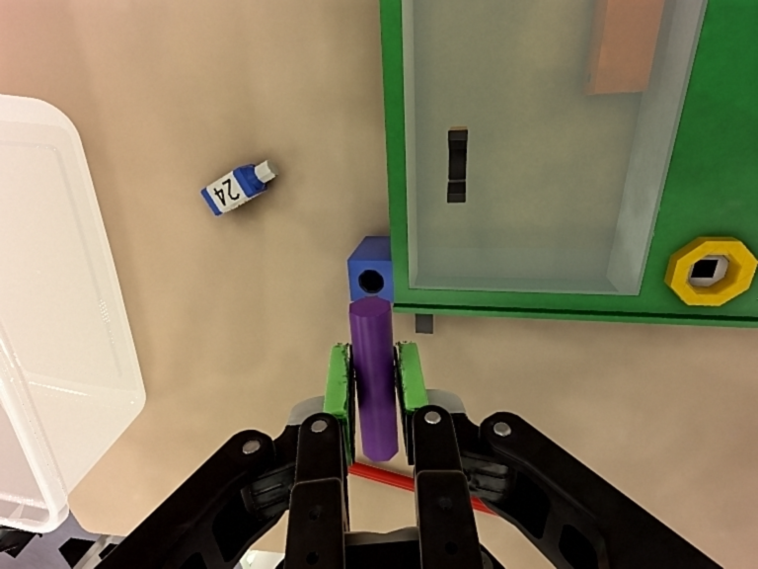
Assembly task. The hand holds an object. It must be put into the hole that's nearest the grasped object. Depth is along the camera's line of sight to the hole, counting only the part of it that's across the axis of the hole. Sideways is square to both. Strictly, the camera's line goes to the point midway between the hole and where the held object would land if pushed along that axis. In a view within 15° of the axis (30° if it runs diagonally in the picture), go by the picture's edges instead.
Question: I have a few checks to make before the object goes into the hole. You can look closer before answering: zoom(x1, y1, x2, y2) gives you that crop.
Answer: zoom(300, 250, 400, 350)
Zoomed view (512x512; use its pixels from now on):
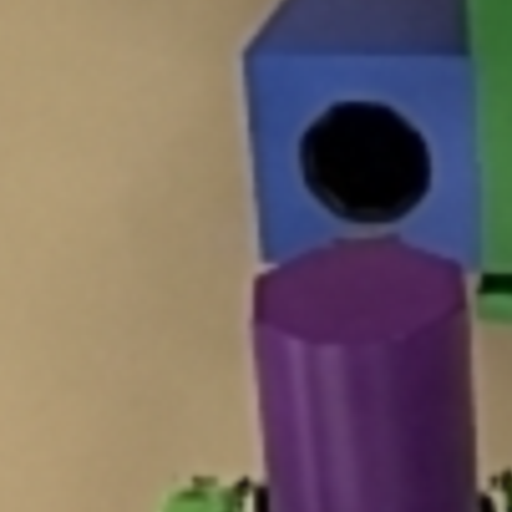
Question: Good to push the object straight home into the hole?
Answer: No. Tilt the object's tail end 12.0° left and 6.1° to the far side, pivoting on its leading end. Move the object 5 mm left. Then slide it straight in.
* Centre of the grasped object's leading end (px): (367, 257)
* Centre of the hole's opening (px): (365, 163)
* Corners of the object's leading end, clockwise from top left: (333, 231), (397, 226), (401, 283), (338, 288)
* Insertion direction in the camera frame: [0.19, -0.40, 0.89]
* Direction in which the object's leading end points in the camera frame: [-0.04, -0.40, 0.91]
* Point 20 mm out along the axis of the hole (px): (326, 236)
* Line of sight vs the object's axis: 26.2°
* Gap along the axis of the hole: 18 mm
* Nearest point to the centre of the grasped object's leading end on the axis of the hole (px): (329, 229)
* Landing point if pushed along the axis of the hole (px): (400, 189)
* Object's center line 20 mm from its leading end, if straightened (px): (326, 344)
